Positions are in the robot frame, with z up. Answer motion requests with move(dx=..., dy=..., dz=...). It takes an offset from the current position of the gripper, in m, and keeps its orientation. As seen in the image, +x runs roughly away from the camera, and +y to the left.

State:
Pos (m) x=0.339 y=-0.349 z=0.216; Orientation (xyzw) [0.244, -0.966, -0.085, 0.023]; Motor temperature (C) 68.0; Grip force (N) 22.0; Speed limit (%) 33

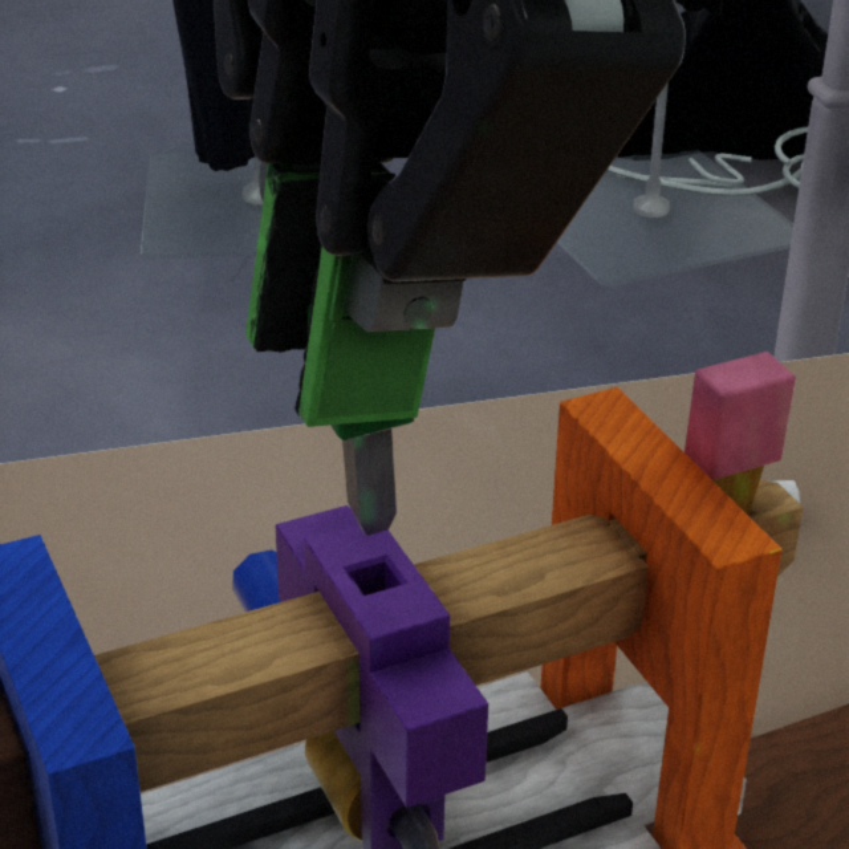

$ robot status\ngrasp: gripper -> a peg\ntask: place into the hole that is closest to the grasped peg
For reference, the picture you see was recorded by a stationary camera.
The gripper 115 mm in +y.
move(dx=0.000, dy=0.115, dz=0.000)

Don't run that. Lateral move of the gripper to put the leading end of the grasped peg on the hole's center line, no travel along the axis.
move(dx=0.000, dy=0.000, dz=0.000)
